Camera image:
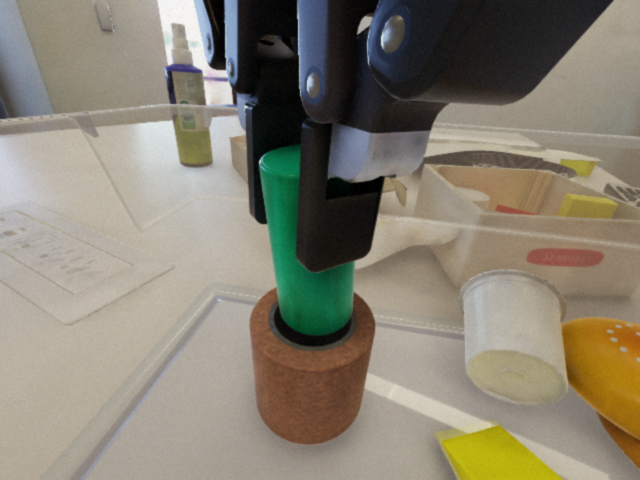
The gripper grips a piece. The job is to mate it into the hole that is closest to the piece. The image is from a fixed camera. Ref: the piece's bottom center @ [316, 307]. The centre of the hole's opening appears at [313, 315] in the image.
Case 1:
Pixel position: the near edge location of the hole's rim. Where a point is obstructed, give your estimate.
[311, 346]
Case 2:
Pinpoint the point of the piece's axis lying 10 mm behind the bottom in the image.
[315, 288]
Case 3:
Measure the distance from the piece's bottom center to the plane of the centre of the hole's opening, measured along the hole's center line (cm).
0.29 cm
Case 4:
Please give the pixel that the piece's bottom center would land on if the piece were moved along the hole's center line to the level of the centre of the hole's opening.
[315, 312]
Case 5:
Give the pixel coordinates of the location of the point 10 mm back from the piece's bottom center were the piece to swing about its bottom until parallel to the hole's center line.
[317, 286]
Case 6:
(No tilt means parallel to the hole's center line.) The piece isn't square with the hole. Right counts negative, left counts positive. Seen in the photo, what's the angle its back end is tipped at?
3°
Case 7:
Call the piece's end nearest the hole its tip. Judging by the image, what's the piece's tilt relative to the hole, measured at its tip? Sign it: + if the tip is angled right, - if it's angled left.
3°
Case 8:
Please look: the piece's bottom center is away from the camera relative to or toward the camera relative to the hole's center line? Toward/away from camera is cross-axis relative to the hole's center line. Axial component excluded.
Away
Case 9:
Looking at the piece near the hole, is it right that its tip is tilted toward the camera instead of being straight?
No
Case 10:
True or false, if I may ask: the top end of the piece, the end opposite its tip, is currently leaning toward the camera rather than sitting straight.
True
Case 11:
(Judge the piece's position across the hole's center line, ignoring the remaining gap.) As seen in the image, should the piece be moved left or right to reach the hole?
Left
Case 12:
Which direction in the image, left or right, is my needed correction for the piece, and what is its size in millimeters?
Left, 1.0 mm
